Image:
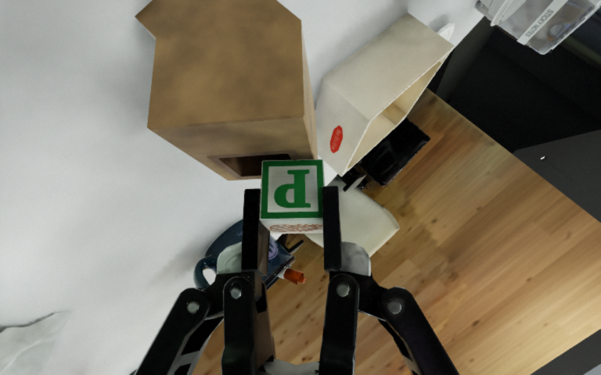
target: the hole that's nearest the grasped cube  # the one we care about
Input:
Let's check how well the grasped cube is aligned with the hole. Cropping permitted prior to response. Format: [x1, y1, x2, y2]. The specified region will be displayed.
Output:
[150, 30, 380, 260]
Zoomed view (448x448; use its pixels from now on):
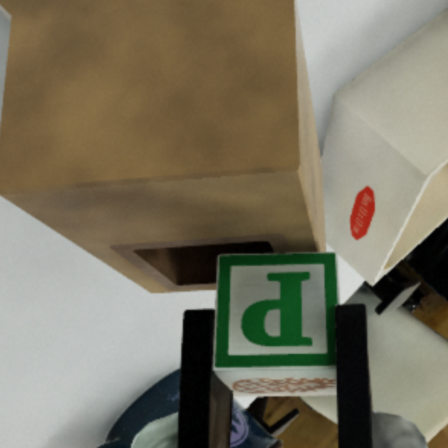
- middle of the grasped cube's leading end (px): (280, 276)
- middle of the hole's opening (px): (217, 265)
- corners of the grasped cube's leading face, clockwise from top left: (216, 252), (338, 250), (333, 296), (232, 298)
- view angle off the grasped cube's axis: 65 degrees
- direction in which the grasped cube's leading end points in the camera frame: [-0.01, -0.93, 0.37]
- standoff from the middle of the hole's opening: 2.7 mm
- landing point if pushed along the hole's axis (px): (280, 266)
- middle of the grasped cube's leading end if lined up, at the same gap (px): (217, 275)
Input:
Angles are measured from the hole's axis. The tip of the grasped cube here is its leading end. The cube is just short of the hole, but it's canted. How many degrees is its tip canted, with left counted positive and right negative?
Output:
-2°
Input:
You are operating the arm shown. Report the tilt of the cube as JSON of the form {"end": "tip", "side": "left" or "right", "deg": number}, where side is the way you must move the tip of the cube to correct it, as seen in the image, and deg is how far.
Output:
{"end": "tip", "side": "left", "deg": 2}
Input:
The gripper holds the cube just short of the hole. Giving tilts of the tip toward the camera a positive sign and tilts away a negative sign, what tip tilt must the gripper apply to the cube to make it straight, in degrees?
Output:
+8°
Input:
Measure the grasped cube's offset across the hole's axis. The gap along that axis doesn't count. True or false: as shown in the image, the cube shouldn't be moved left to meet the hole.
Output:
False
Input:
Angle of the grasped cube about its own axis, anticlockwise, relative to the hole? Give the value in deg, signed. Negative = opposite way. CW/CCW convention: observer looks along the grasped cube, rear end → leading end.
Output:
-6
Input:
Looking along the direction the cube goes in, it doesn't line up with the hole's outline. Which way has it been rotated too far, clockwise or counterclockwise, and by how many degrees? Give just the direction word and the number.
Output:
clockwise 6
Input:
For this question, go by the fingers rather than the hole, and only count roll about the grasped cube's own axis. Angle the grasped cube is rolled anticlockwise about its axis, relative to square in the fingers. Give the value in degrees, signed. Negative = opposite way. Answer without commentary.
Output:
-6
